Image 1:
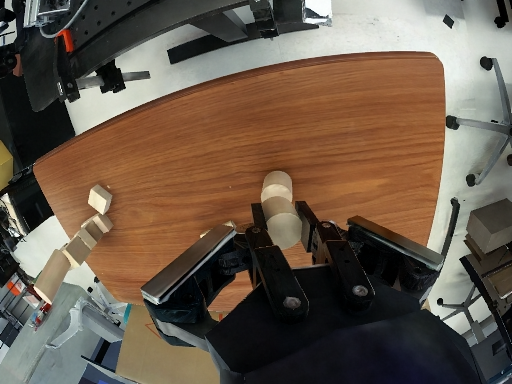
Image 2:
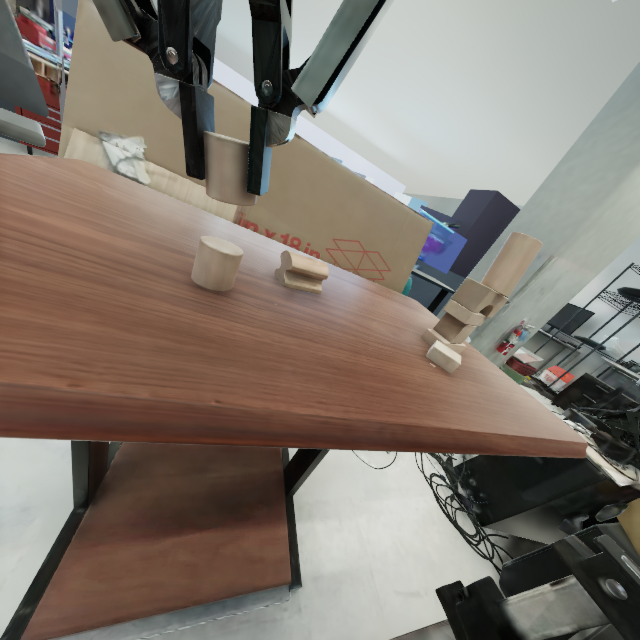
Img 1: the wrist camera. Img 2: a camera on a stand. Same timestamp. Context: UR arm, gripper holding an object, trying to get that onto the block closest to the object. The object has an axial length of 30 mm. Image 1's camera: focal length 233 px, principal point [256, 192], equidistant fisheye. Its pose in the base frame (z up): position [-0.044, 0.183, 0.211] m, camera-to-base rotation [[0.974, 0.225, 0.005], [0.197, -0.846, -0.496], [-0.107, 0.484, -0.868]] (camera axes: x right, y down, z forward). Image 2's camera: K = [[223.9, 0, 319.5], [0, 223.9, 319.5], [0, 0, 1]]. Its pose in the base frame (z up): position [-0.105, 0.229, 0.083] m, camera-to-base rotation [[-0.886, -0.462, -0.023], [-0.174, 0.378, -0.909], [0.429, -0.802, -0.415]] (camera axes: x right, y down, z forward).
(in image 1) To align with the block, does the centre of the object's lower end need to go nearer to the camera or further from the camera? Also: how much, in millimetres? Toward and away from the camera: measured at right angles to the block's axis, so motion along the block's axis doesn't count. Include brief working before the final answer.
Image 1: leading end at [275, 212], block at [276, 198]
Image 2: leading end at [232, 198], block at [222, 245]
Let g be the gap along the axis, d the offset away from image 1's camera, and s the offset to the right in image 1
s ≈ 0.1 mm
In image 1 it looks 11.4 mm out along the axis: 0.51 g + 0.86 d = 11.4
In image 2 it looks 28.5 mm out along the axis: 0.96 g + 0.28 d + 0.09 s = 28.5
Solving: g = 31.2 mm, d = -5.3 mm
Answer: 5.3 mm further

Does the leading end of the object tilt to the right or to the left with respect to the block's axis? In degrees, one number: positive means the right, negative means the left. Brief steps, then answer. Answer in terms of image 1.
Leading end at [275, 212]
30 mm back along its center line: [283, 232]
If it were straight, that would be at [274, 237]
The difference has a component of 8.5 px to the right
At about 1.5 px/mm, that's 8.5 / 1.5 = 5.7 mm
Its back end leans asin(5.7 / 30) = 11° that way, so its leading end points to the left
Answer: -11

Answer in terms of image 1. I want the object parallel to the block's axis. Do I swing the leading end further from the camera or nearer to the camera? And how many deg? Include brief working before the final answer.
Leading end at [275, 212]
30 mm back along its center line: [283, 232]
If it were straight, that would be at [274, 237]
The difference has a component of 5.4 px nearer to the camera
At about 1.15 px/mm, that's 5.4 / 1.15 = 4.7 mm
Its back end leans asin(4.7 / 30) = 9° that way, so its leading end points further from the camera
Answer: 9 deg nearer

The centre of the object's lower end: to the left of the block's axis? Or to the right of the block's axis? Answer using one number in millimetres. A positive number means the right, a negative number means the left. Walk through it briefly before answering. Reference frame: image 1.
Leading end at [275, 212], block at [276, 198]
Gap along the axis ≈ 31.4 mm
Pushed straight on, it lands at [277, 193]
Its miss has a component of 0.1 px to the right
Scale that way ≈ 1.11 px/mm
Offset = 0.1 / 1.11 = 0.1 mm
Answer: 0.1
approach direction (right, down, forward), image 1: [0.11, -0.48, 0.87]
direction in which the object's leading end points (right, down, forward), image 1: [-0.09, -0.34, 0.93]
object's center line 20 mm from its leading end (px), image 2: [232, 160]
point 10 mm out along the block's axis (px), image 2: [226, 231]
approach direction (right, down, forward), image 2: [-0.43, 0.80, 0.42]
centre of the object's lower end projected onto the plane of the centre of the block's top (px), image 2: [219, 246]

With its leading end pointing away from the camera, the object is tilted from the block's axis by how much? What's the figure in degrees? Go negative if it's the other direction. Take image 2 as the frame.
5

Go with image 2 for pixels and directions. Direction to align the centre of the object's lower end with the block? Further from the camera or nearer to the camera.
further

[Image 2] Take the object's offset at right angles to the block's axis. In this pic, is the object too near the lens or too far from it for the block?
Too near
